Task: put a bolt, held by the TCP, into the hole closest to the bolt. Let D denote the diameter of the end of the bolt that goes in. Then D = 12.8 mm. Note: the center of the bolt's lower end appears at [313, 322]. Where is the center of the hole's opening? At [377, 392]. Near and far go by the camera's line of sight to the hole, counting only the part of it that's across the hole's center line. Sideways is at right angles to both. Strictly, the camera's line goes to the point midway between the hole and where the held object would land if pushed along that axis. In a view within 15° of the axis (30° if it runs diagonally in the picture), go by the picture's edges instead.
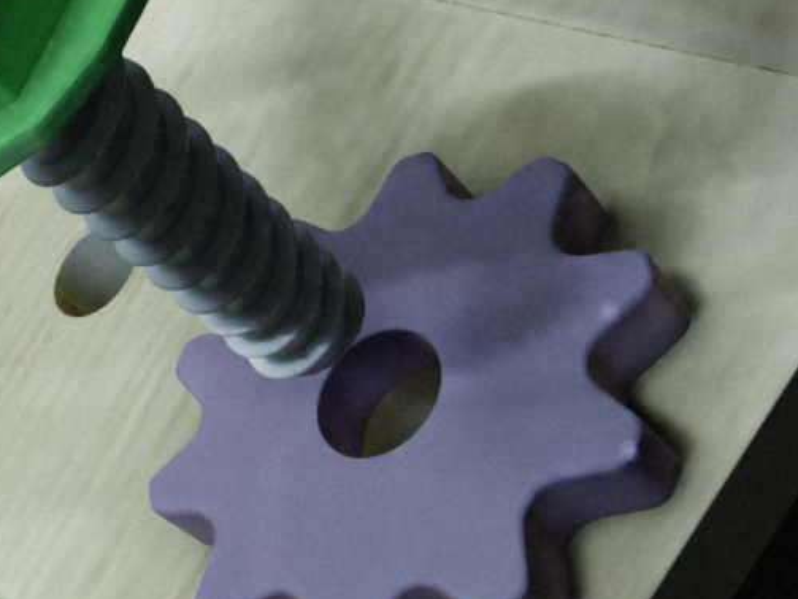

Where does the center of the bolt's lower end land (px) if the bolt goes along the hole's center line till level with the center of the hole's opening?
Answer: [376, 376]
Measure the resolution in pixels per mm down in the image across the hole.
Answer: 10.8
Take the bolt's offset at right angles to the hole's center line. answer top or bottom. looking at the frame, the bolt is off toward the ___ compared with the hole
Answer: top
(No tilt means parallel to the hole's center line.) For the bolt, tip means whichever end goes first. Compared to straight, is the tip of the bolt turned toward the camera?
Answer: No
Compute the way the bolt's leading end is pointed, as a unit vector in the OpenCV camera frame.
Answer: [0.58, 0.41, 0.70]
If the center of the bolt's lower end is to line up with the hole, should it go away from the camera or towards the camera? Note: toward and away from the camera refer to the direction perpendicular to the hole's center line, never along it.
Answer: Towards
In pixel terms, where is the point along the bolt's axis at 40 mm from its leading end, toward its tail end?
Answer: [33, 66]
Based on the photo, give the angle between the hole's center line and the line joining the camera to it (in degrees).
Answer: 43 deg
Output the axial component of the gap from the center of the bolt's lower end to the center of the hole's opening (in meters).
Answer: 0.0109 m
